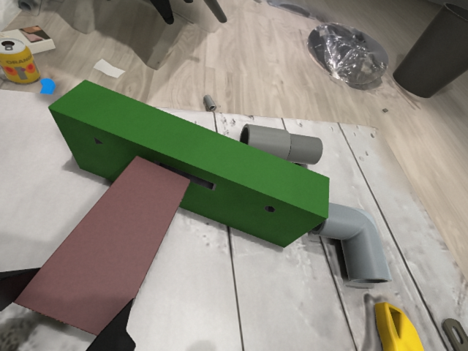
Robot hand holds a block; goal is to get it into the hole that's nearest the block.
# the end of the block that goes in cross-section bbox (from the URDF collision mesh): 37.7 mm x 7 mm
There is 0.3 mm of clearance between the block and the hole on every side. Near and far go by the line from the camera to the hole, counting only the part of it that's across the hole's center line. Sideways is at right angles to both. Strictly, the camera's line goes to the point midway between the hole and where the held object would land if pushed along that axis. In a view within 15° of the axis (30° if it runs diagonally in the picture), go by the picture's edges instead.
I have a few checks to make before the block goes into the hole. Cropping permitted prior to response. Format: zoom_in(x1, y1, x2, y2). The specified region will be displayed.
zoom_in(0, 101, 250, 351)
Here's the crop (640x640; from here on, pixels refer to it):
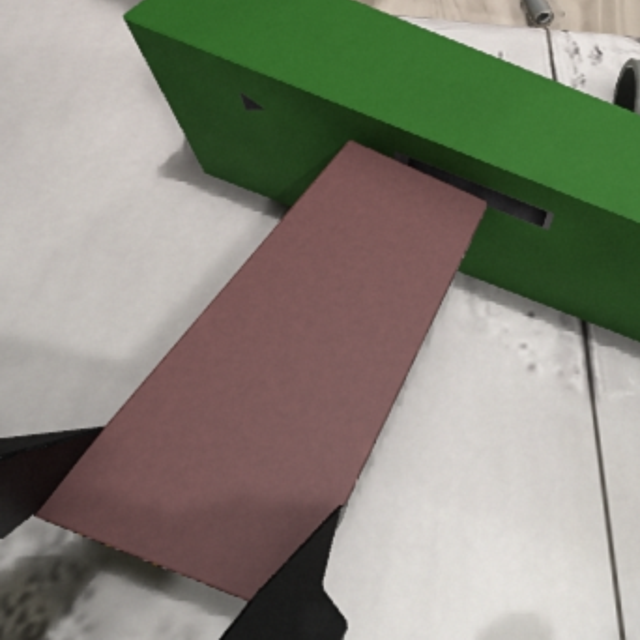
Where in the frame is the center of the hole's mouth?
(473,191)
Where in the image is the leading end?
(419,177)
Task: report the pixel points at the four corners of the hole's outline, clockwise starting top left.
(400,153), (547,211), (542,227), (401,171)
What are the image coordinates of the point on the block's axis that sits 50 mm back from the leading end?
(298,365)
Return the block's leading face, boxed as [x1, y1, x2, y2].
[349, 137, 489, 215]
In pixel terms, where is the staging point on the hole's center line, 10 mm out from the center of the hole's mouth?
(456,223)
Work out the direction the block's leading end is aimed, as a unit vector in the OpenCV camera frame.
[0.27, -0.74, 0.62]
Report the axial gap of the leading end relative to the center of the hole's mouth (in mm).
1.8 mm
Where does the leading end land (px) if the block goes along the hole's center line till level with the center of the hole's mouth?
(422,172)
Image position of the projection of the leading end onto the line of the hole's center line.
(470,196)
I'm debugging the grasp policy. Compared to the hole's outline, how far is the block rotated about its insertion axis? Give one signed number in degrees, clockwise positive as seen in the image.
6°
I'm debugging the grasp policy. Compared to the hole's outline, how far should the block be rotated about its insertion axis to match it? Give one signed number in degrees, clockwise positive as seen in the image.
-6°
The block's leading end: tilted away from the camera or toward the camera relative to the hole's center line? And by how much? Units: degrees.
Away, 1°
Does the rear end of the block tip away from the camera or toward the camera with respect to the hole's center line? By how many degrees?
Toward, 1°
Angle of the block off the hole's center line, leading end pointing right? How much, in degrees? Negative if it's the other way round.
1
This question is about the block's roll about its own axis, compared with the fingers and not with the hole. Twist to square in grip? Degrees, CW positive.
-6°
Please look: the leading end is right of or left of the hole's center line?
Left
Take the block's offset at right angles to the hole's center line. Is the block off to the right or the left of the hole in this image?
The left
